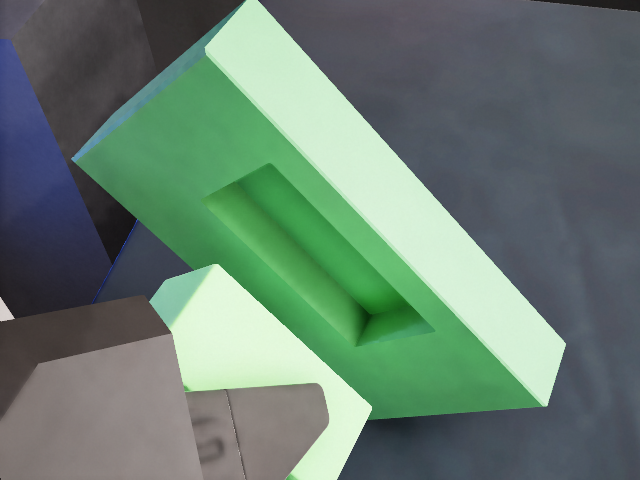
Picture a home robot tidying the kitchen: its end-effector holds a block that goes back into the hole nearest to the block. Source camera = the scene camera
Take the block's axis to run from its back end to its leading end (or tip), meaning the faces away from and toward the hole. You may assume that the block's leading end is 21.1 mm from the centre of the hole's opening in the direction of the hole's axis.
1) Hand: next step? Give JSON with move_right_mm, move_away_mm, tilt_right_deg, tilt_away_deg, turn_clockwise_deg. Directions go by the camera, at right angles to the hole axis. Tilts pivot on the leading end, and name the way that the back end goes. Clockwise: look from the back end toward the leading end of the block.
{"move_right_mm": 0.7, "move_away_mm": -12.8, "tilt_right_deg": 1, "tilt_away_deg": -3, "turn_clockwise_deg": 0}
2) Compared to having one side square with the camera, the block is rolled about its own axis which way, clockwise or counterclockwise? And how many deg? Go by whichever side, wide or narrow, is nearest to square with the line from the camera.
Clockwise, 25°
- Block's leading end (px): (269, 342)
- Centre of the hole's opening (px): (317, 265)
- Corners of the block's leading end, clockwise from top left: (165, 279), (216, 261), (374, 407), (311, 408)
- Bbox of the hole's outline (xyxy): [199, 161, 436, 347]
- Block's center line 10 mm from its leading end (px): (250, 373)
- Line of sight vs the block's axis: 67°
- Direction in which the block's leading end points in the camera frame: [0.45, -0.72, 0.52]
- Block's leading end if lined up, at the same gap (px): (282, 325)
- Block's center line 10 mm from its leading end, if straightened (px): (251, 372)
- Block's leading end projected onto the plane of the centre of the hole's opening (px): (303, 284)
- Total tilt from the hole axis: 3°
